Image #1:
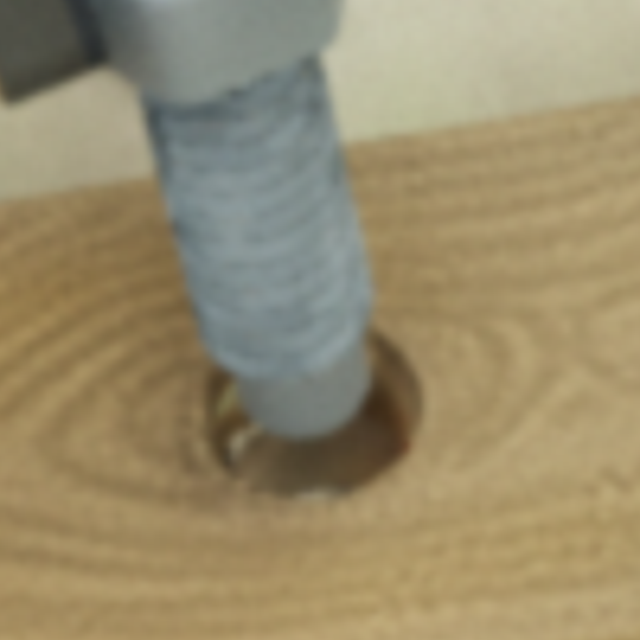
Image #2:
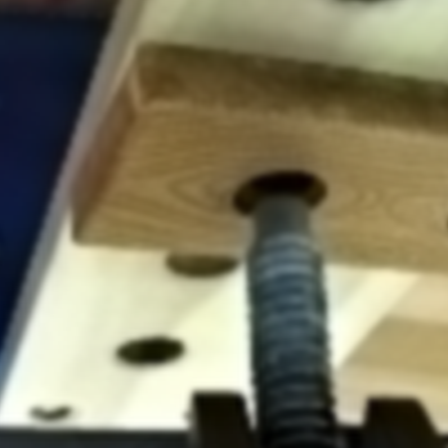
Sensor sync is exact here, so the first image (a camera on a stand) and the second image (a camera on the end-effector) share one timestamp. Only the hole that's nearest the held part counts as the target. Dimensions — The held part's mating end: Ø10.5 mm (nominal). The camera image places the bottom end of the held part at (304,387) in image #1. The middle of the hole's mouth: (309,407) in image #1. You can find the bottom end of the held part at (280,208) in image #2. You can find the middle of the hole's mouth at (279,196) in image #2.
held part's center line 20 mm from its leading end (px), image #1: (259,201)
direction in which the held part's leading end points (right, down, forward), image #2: [0.01, -0.91, 0.42]
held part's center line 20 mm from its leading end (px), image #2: (289,328)
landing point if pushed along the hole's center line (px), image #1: (306,406)

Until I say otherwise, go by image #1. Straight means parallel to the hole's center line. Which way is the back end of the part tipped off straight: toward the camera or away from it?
The back end is tipped away from the camera.

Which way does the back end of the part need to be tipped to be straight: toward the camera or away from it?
The back end needs to be tipped toward the camera.
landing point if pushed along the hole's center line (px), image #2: (278,195)
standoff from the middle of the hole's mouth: 2.2 mm

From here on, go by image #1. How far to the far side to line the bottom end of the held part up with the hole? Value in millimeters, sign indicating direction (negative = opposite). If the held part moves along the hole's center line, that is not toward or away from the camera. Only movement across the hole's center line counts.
-0.1
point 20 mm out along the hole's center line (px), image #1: (294,229)
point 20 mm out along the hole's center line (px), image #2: (296,319)

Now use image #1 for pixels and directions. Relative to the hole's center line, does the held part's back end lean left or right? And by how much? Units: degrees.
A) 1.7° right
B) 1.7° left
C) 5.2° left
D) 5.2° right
C

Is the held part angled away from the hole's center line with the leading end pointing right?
yes
